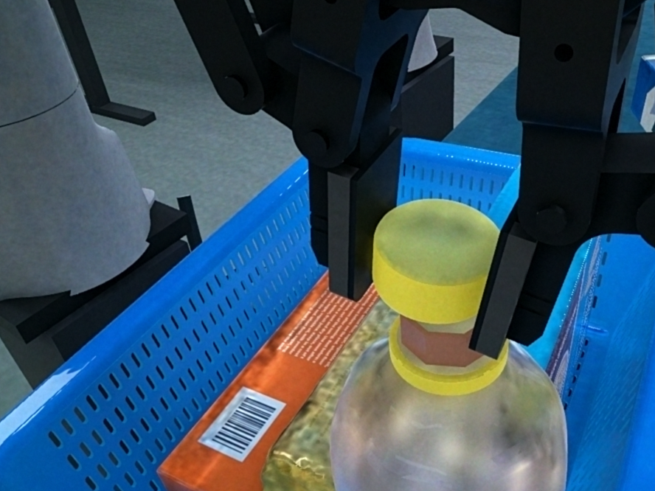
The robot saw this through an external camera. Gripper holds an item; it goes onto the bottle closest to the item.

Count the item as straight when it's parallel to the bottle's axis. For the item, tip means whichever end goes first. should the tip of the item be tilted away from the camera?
no
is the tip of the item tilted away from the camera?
yes
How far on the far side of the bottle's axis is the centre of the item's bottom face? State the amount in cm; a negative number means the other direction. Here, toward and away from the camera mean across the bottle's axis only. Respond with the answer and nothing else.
0.21
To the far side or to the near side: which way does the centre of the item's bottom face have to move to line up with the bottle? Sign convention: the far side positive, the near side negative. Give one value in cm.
-0.21
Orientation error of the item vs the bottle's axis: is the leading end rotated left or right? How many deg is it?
6 degrees left
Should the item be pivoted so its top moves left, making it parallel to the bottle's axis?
yes
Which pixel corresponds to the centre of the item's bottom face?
[433, 279]
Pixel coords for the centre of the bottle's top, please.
[448, 303]
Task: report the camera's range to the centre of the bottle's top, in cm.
15.0 cm
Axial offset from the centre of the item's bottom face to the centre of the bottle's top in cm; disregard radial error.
0.57 cm
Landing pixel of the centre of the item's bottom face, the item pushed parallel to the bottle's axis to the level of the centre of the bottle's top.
[433, 297]
